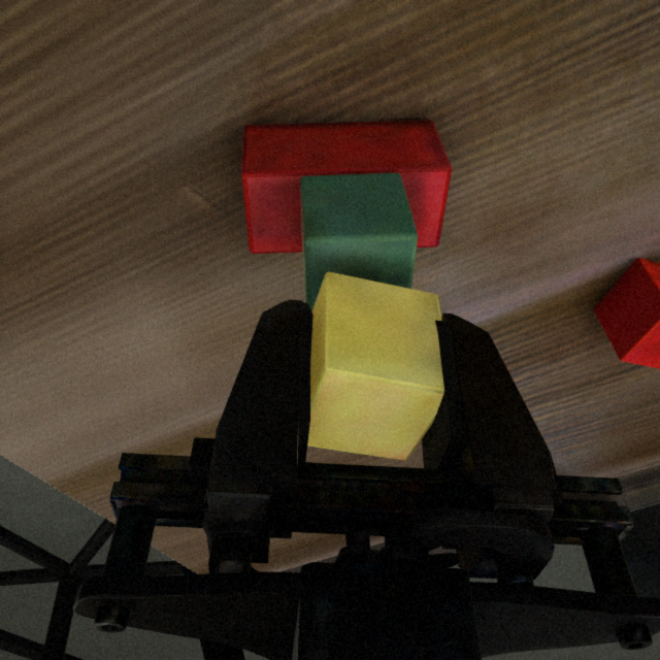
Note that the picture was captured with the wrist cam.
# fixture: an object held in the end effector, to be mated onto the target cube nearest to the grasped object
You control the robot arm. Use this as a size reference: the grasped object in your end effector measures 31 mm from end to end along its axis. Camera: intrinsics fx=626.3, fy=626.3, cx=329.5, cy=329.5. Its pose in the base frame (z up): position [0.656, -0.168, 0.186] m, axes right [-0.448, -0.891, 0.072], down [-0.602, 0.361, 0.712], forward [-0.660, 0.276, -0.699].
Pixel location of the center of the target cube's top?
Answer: (359, 281)

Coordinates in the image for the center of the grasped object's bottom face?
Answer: (365, 321)

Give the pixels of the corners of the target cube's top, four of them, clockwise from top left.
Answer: (304, 239), (419, 235), (408, 318), (306, 323)

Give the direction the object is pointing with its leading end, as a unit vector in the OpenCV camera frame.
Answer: [0.01, -0.73, 0.68]

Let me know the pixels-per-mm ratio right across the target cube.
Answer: 3.8

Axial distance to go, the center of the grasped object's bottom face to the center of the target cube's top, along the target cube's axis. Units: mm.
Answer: 11.7 mm

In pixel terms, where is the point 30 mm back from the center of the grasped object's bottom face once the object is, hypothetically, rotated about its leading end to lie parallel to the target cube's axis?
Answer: (380, 415)

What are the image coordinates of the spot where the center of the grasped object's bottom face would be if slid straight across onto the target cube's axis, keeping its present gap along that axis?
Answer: (364, 312)

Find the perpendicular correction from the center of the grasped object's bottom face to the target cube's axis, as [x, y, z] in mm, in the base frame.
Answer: [3.1, -1.3, 0.0]

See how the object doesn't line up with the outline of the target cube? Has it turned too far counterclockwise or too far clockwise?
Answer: clockwise

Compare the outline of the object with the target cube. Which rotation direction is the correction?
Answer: Counterclockwise

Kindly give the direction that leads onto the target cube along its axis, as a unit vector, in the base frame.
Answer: [0.00, 0.00, -1.00]

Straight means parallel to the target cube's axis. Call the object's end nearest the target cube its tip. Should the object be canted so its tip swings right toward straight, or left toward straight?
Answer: Left

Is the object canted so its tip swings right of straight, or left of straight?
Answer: Right

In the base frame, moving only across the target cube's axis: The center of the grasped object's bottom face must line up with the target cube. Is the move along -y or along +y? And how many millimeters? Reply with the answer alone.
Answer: -y, 1.3 mm

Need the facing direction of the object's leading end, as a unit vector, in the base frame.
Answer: [-0.02, -0.08, -1.00]

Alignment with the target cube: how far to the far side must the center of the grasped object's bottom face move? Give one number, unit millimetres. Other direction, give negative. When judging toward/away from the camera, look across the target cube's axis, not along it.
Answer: -3.4

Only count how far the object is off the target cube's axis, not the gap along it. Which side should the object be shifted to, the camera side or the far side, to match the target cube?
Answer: The camera side, 3.4 mm.

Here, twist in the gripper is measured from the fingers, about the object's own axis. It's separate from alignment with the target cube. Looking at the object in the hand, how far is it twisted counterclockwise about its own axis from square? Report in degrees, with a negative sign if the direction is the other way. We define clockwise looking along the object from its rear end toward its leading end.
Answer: -10.3

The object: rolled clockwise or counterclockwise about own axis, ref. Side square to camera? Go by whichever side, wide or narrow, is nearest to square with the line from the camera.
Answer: clockwise

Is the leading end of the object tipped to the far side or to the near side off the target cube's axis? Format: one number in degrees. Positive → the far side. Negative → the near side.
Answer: -0.6
